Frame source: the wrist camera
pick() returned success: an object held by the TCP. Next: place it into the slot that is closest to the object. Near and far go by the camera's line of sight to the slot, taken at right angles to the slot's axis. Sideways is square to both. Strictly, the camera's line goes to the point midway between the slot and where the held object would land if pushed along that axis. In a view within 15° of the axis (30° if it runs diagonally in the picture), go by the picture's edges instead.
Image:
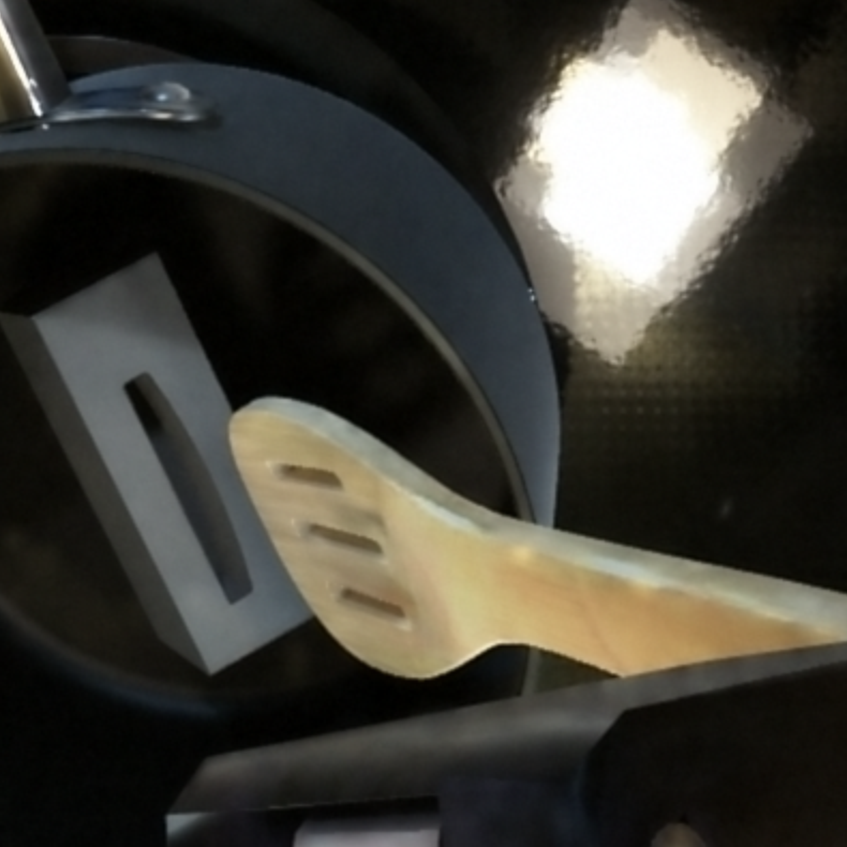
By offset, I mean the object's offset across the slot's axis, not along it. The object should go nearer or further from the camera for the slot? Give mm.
Nearer, 14.5 mm.
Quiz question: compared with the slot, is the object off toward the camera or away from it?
Away from it
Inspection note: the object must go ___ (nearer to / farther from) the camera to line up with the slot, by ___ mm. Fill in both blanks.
Nearer to, 14.5 mm
